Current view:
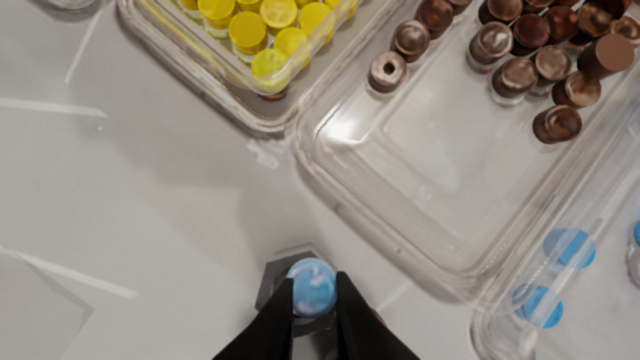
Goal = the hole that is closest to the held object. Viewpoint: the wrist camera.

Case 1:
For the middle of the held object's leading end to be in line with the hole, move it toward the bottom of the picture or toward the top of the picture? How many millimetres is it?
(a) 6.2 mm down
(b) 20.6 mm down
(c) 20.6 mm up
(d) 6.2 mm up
a
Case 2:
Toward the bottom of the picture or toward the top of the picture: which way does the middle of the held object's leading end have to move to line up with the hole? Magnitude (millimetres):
6.2 mm down
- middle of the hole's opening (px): [298, 295]
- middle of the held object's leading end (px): [311, 282]
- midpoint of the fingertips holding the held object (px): [315, 287]
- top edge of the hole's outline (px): [298, 265]
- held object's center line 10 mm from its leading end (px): [310, 289]
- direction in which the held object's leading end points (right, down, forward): [-0.01, 0.10, 1.00]
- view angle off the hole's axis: 16°
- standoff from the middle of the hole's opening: 5.0 mm
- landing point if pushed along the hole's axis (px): [311, 279]
